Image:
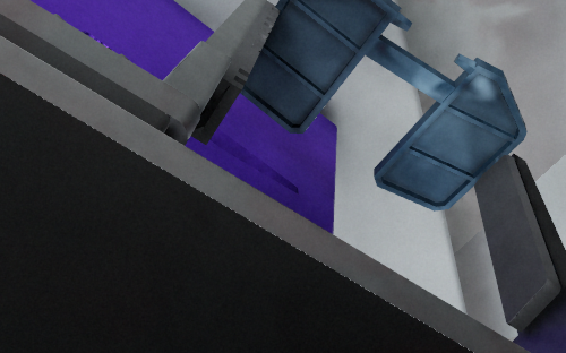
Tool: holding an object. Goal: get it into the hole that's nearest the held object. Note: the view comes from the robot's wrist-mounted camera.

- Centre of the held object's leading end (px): (336, 152)
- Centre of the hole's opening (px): (191, 117)
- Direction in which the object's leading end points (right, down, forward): [-0.48, 0.62, 0.62]
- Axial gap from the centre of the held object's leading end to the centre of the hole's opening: 14 mm
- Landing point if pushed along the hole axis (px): (302, 190)
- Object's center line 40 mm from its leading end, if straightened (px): (445, 31)

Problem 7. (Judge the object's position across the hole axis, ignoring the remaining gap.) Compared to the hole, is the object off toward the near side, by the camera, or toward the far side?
Toward the far side, 10 mm.

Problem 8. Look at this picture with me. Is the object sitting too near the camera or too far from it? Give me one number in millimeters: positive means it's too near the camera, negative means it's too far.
-10 mm

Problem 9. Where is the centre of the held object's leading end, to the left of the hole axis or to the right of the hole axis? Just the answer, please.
Right

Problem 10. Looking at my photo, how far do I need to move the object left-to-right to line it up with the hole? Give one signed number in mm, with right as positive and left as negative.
-33 mm

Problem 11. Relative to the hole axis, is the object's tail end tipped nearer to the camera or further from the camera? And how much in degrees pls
Nearer, 19.5°

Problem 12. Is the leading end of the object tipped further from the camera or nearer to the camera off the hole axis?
Further
